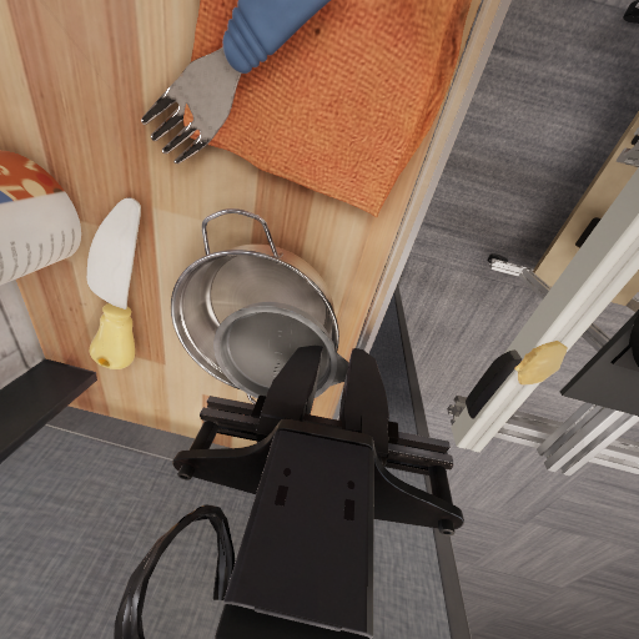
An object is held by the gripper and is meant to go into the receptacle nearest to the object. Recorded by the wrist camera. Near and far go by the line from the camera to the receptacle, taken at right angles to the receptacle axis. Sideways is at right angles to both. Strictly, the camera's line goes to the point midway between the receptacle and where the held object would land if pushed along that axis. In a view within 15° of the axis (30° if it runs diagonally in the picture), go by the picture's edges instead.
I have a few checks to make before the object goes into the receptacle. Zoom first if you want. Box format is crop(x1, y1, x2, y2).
crop(150, 110, 540, 500)
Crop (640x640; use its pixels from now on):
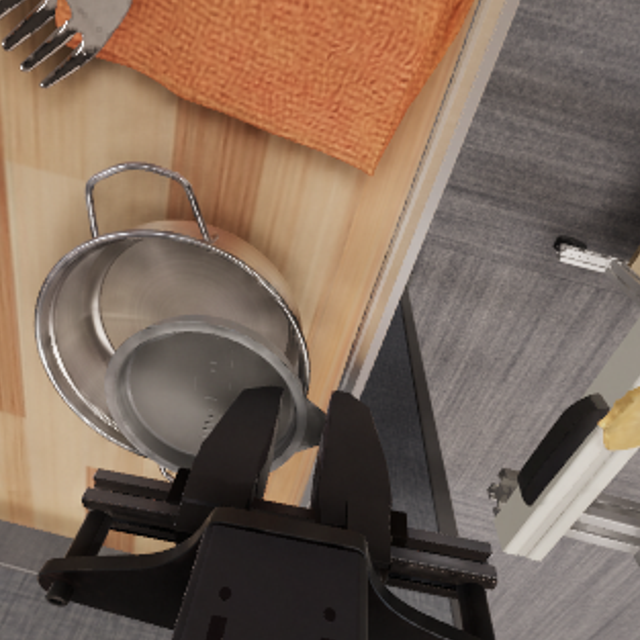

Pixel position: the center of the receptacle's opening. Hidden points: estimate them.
(169, 366)

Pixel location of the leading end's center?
(210, 395)

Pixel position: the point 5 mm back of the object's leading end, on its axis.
(206, 404)

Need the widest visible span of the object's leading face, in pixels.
188 px

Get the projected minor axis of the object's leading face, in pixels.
143 px

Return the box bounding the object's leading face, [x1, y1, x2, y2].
[121, 313, 303, 462]

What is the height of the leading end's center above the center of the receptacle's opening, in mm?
11 mm

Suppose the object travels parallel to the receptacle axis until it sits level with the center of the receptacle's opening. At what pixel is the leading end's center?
(218, 375)

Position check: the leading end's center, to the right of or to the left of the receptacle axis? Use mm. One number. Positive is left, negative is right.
-17

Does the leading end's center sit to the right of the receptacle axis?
yes

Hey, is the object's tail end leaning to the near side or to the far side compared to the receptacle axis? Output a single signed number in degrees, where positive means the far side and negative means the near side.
0
